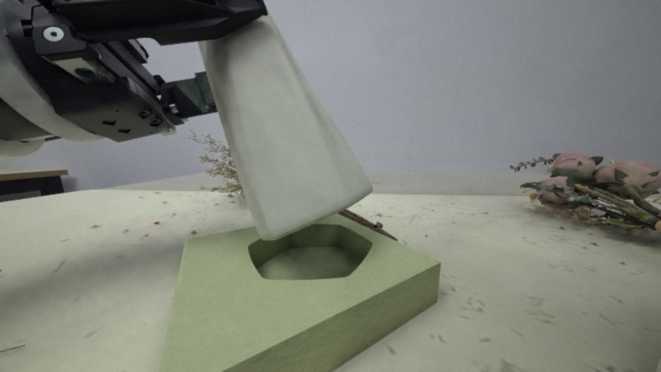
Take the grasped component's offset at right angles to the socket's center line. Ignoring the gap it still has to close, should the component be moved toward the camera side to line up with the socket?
Yes
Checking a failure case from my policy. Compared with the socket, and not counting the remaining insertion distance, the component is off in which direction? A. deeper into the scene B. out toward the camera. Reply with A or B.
A
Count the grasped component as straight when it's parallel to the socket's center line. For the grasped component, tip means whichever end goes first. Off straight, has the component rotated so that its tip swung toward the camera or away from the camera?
Toward the camera
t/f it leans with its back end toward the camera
false
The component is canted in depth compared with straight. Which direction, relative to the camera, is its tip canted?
Toward the camera
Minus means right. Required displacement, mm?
4.9 mm
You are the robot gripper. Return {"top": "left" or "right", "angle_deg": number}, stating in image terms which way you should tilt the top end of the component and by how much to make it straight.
{"top": "right", "angle_deg": 22}
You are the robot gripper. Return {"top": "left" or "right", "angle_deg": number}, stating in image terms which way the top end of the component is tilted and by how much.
{"top": "left", "angle_deg": 22}
